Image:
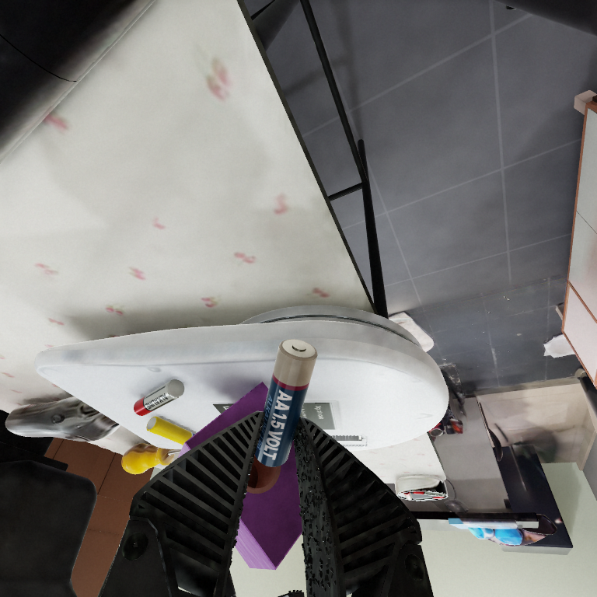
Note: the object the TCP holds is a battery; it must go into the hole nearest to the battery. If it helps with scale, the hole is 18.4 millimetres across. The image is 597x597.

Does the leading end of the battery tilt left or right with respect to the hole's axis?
right
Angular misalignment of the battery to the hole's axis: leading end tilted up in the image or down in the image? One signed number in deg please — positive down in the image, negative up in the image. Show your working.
Leading end at [271, 453]
50 mm back along its center line: [299, 346]
If it were straight, that would be at [325, 411]
The difference has a component of 70.6 px up in the image
At about 2.89 px/mm, that's 70.6 / 2.89 = 24.4 mm
Its rear end leans asin(24.4 / 50) = 29° that way, so its leading end points down in the image
So: 29
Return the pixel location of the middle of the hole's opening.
[257, 464]
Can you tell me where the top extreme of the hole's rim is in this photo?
[259, 442]
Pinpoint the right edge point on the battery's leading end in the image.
[287, 453]
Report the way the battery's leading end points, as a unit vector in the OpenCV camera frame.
[-0.23, 0.92, 0.33]
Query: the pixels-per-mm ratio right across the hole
2.2
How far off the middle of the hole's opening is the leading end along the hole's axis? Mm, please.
20.0 mm
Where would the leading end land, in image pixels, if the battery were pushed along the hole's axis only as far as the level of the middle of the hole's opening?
[256, 464]
